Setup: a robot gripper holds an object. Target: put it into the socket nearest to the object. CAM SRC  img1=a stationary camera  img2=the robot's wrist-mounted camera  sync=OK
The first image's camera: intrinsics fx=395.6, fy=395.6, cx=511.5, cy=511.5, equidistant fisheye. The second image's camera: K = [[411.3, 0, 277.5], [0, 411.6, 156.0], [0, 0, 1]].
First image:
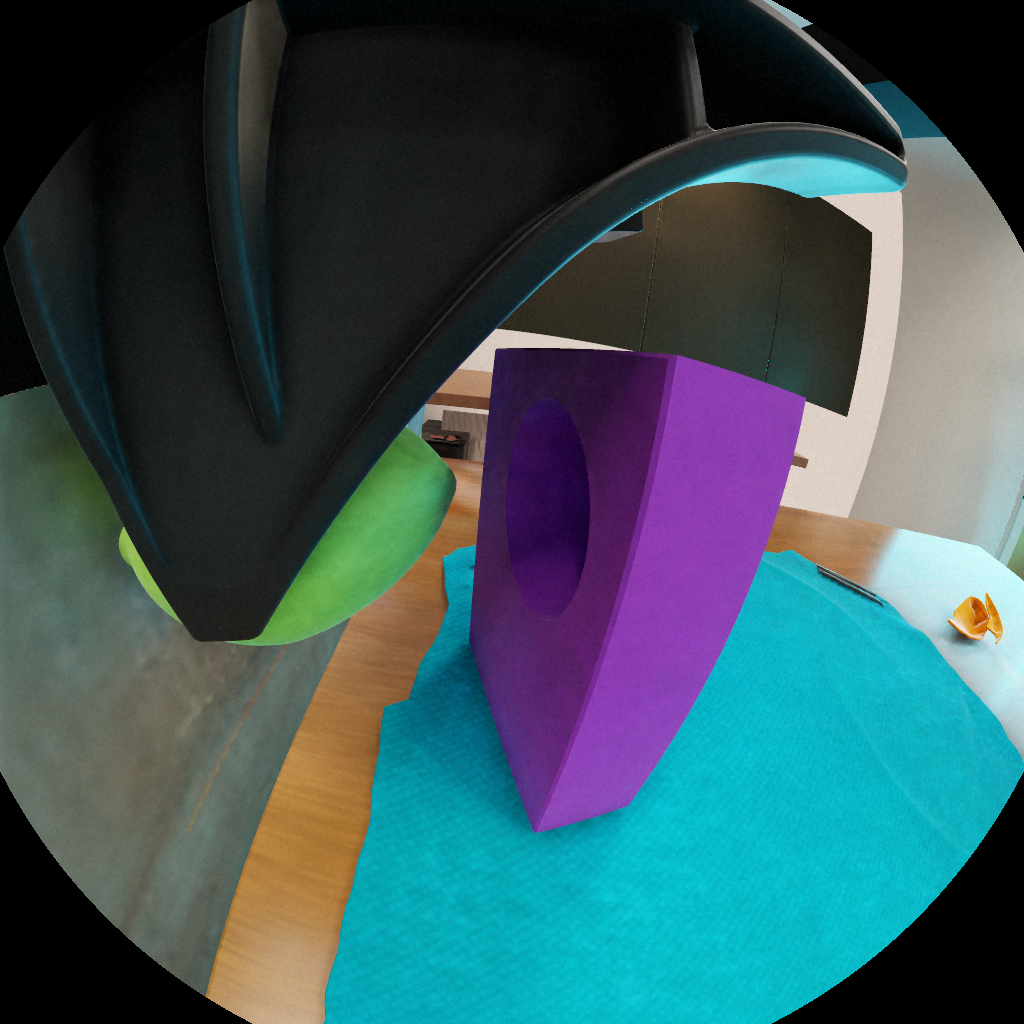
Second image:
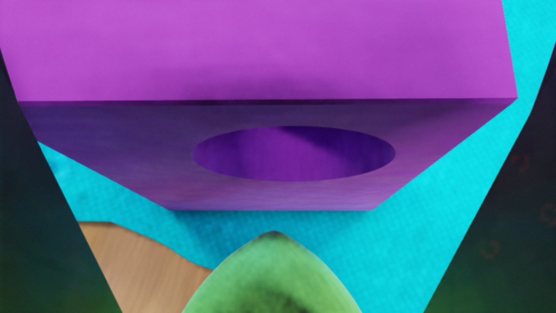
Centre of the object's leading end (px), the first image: (456, 480)
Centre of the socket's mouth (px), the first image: (537, 509)
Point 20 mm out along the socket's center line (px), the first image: (430, 509)
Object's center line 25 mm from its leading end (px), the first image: (324, 504)
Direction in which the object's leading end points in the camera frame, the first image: [0.96, -0.18, 0.21]
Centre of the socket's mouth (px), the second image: (292, 160)
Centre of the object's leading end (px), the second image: (273, 230)
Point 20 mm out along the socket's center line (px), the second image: (293, 258)
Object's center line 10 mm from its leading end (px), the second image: (273, 284)
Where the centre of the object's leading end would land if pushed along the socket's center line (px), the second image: (274, 154)
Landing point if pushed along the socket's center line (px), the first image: (533, 482)
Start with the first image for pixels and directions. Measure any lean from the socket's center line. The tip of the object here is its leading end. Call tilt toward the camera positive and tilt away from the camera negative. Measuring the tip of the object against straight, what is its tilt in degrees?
+4°
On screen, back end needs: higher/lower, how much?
Higher, 10°
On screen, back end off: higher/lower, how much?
Lower, 10°
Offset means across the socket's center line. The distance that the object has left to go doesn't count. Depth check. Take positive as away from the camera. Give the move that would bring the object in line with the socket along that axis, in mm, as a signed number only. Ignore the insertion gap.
-2.1
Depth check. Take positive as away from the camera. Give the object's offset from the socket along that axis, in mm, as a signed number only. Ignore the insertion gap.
+2.1
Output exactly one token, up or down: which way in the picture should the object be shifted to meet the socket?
down
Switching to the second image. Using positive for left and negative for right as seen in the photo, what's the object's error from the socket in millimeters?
+3.8 mm
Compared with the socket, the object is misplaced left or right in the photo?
Left
